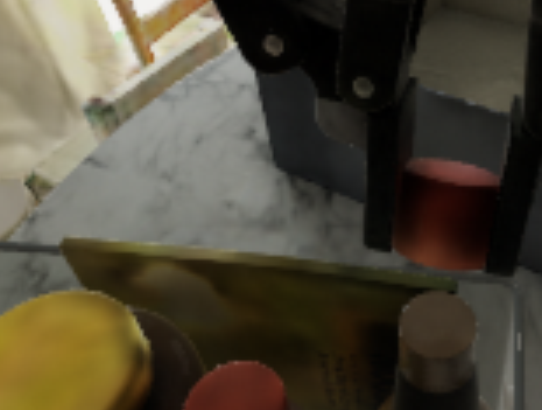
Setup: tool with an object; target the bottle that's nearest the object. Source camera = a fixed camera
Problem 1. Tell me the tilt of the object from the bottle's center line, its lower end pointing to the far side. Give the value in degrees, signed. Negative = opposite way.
-31.3
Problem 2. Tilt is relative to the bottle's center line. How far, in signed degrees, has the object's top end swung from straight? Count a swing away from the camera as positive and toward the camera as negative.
+31.3°
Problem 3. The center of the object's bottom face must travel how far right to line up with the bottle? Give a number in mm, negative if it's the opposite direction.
-0.7
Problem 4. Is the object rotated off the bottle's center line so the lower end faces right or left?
left
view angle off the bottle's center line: 32.4°
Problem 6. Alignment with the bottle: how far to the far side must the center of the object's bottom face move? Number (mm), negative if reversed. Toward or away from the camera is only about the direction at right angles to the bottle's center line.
+0.1
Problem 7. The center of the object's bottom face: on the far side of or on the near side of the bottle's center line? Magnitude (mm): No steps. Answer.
near side, 0.1 mm
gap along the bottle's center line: 31.8 mm
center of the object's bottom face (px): [441, 249]
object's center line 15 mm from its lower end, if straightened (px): [442, 207]
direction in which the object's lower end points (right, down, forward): [-0.16, 0.97, 0.19]
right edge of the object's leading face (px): [493, 258]
